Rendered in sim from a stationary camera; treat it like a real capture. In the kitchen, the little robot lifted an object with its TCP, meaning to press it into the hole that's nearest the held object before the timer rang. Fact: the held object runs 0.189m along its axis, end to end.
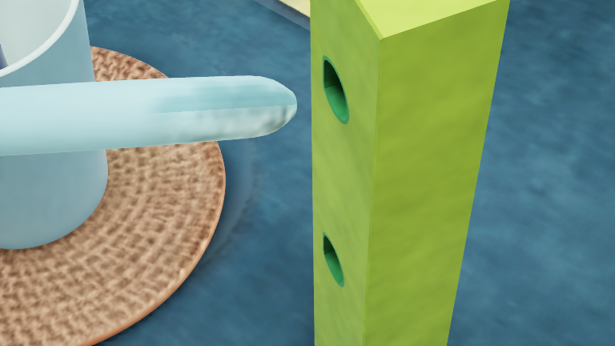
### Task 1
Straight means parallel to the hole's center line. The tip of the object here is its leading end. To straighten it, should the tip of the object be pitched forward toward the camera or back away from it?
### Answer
The tip should be pitched forward toward the camera.

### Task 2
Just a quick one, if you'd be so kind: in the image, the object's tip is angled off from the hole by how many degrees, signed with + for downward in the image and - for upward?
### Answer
+13°
